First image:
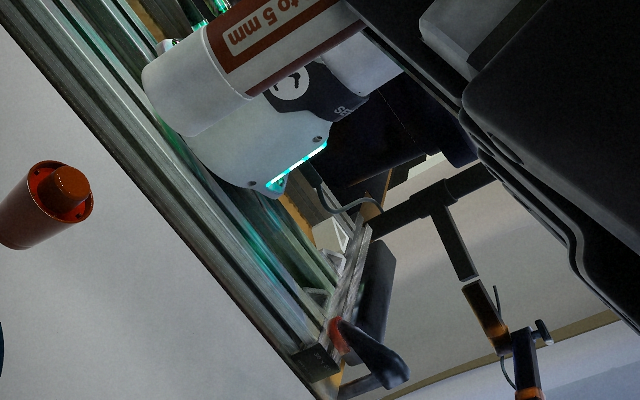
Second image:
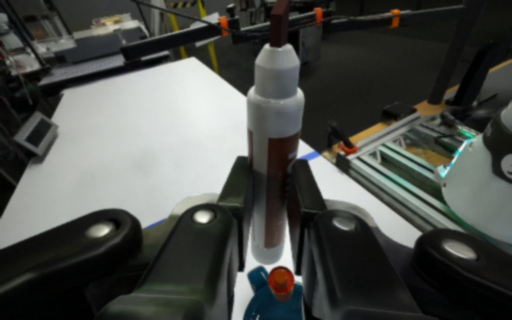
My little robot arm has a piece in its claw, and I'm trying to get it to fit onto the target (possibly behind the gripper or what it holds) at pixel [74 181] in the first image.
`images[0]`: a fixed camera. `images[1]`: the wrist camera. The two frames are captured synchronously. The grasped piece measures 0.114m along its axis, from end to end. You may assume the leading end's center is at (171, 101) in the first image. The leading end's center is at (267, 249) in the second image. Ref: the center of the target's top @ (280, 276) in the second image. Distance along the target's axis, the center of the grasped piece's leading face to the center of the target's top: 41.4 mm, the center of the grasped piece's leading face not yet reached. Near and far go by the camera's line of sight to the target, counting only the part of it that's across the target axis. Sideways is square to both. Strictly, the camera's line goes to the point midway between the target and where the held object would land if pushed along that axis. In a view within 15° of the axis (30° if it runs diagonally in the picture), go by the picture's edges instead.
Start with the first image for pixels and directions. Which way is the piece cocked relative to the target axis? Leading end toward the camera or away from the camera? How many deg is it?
Toward, 6 degrees
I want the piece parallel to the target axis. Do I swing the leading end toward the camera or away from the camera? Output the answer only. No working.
Away
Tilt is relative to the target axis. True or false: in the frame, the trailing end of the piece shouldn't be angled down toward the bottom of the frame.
True
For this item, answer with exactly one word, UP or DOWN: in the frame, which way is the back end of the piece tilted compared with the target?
DOWN
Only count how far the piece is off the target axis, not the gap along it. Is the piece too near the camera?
Yes
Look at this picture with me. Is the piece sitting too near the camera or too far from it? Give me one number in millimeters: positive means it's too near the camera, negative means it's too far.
+5.5 mm
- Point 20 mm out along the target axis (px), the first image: (123, 143)
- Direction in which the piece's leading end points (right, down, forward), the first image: [-0.84, 0.45, 0.30]
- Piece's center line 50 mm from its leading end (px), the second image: (270, 188)
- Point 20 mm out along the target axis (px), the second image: (278, 262)
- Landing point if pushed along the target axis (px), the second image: (273, 279)
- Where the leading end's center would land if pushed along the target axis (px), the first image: (60, 188)
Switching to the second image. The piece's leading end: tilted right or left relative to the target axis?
Left
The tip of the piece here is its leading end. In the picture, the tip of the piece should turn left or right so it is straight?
right
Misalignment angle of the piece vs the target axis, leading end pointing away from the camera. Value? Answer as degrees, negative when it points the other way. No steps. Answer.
1
